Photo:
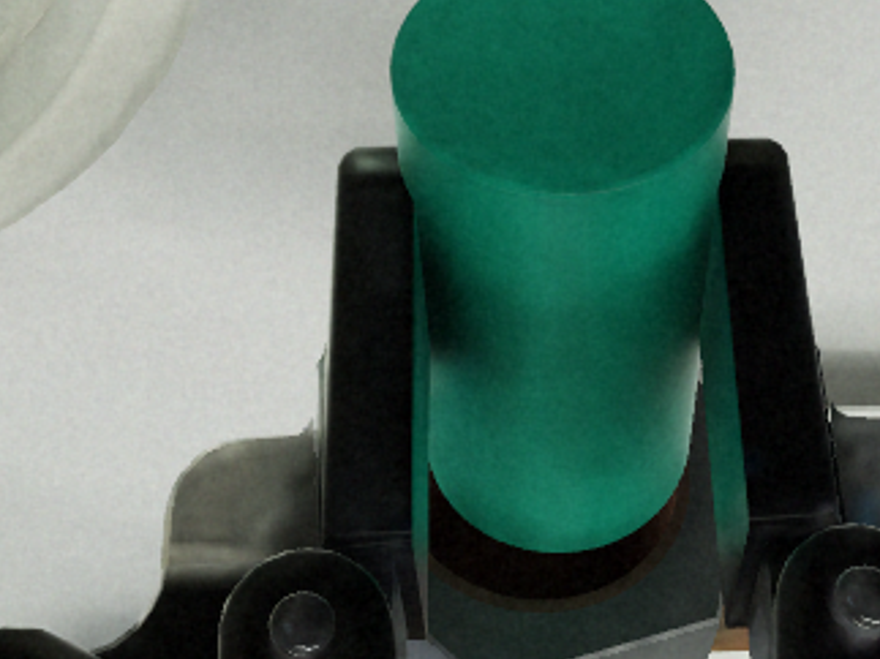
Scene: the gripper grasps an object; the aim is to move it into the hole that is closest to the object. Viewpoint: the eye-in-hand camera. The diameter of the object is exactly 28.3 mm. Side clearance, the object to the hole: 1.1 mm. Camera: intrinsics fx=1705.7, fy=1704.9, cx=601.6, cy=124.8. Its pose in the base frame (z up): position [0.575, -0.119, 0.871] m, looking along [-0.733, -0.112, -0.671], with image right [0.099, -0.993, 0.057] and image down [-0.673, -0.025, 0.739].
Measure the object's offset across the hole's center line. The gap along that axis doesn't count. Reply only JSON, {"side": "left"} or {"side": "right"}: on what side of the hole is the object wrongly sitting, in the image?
{"side": "right"}

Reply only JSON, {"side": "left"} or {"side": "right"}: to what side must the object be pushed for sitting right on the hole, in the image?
{"side": "left"}

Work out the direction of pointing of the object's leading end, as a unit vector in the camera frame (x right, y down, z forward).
[-0.03, 0.65, 0.76]

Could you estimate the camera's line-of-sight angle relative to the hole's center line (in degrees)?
31

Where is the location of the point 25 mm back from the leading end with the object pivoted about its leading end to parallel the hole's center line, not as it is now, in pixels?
(578, 295)

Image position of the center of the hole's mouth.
(538, 470)

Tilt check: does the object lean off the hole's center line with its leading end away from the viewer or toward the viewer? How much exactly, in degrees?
2° away

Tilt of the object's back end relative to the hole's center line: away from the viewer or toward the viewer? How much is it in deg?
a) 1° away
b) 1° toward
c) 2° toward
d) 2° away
c

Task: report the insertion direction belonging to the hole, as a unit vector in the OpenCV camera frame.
[-0.10, 0.67, 0.73]

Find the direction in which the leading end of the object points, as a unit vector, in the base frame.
[-1.00, -0.07, -0.03]

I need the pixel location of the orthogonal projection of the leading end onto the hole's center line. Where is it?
(540, 450)

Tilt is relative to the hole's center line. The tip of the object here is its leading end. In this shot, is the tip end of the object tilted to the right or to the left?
It's tilted to the right.

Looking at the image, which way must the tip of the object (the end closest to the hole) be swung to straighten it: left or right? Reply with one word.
left

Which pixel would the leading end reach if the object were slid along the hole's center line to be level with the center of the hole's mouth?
(555, 454)

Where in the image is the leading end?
(558, 434)

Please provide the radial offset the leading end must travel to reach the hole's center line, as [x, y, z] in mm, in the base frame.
[0.0, 2.0, 2.0]

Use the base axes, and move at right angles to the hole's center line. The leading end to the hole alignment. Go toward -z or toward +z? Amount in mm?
2.0 mm +z

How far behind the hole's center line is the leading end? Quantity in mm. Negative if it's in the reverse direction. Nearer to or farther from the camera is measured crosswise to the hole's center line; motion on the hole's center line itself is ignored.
2.3

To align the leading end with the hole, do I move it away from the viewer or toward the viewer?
toward

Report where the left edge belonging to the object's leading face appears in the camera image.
(428, 421)

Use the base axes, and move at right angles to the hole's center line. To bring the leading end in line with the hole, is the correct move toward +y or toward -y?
+y

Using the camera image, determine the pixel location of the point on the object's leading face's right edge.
(688, 448)

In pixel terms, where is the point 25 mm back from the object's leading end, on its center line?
(560, 301)

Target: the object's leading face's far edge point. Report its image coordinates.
(572, 326)

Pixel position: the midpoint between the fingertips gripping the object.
(560, 192)

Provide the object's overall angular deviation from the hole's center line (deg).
4

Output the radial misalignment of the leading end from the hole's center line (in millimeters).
2.8
